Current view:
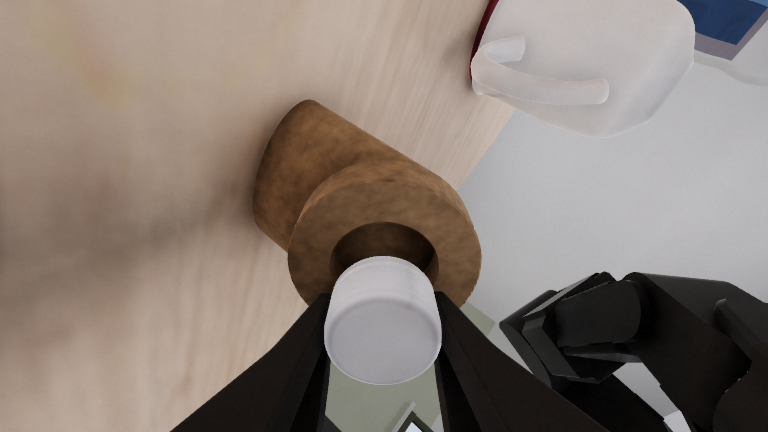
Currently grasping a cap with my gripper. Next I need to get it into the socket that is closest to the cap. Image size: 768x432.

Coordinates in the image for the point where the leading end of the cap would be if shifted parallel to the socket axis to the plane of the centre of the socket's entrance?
(383, 291)

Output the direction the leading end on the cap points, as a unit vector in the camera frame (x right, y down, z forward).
[0.00, -0.39, 0.92]

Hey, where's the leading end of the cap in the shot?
(383, 296)

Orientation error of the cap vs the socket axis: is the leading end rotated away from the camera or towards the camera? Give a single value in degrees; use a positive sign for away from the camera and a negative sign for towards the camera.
6

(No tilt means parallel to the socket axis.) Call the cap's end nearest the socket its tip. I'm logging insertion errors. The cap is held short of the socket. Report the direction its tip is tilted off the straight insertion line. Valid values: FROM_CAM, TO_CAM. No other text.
FROM_CAM

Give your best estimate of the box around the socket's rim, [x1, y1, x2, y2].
[329, 221, 439, 310]

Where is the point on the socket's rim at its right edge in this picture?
(438, 270)

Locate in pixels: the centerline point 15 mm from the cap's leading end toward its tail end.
(383, 327)

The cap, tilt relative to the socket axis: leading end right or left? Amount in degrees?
1° left

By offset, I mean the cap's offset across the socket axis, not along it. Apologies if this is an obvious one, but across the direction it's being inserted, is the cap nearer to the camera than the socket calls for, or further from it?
further

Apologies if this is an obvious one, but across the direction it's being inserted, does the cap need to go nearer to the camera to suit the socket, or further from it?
nearer

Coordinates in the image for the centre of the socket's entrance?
(384, 269)

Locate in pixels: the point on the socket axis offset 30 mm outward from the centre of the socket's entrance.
(382, 345)

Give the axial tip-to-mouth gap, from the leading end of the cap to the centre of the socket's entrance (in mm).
2.5

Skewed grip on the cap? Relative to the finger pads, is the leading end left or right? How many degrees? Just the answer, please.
1° right

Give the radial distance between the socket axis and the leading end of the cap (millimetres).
8.9
